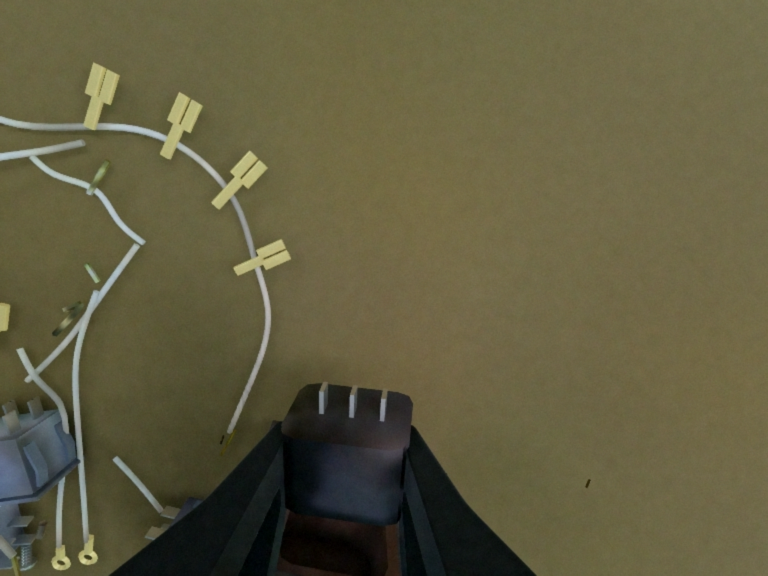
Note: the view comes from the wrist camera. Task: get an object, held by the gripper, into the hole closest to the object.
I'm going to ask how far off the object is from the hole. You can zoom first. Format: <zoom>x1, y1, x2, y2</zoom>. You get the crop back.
<zoom>110, 286, 400, 576</zoom>
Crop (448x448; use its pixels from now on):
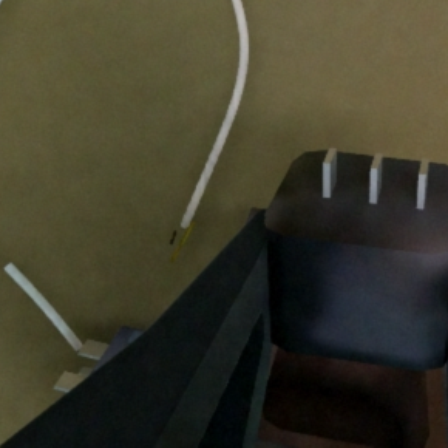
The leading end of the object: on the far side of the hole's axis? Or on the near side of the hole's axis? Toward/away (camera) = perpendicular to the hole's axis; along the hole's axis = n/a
near side
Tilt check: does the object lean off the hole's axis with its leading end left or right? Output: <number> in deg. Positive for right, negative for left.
13
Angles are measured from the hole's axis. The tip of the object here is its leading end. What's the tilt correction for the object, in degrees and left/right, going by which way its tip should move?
13° left
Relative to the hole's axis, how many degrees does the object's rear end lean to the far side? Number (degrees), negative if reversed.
-8
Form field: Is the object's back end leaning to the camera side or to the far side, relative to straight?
The back end leans 8° to the camera side.
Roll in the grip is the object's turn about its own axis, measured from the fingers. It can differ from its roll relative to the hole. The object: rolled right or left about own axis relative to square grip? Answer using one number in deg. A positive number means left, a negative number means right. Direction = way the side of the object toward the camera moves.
9
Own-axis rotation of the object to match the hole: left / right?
right
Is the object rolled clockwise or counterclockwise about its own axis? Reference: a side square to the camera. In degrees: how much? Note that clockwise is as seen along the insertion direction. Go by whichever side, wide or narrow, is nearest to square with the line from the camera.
10° clockwise
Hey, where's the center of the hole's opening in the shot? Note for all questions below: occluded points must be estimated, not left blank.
(348, 383)
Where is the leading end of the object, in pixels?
(368, 305)
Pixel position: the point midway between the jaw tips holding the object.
(364, 240)
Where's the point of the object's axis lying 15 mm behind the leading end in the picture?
(370, 229)
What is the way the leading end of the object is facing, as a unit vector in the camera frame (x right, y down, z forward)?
[-0.05, 0.93, 0.35]
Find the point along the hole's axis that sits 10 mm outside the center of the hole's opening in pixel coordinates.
(363, 341)
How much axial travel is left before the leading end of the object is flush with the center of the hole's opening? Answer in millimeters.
27 mm
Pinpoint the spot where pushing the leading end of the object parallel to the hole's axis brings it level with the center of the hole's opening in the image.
(325, 433)
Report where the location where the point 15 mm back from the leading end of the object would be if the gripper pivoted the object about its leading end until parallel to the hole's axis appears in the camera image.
(394, 227)
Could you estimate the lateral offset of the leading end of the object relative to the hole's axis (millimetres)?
12
